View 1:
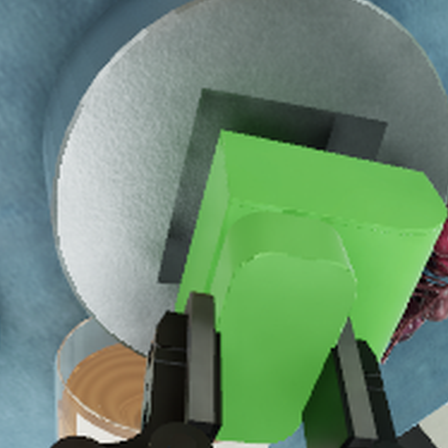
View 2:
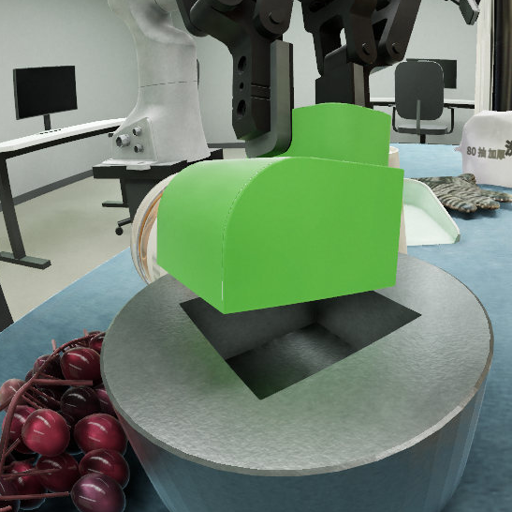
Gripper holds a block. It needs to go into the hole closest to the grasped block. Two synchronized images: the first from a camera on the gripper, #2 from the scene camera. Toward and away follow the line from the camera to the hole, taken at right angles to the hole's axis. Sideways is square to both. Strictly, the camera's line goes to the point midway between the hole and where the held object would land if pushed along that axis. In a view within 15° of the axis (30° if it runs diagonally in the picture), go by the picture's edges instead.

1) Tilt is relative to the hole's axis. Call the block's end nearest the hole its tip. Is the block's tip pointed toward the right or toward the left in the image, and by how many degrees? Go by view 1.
Toward the right, 14°
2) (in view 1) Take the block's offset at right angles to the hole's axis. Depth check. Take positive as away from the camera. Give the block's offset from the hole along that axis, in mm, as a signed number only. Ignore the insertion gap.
+7.9
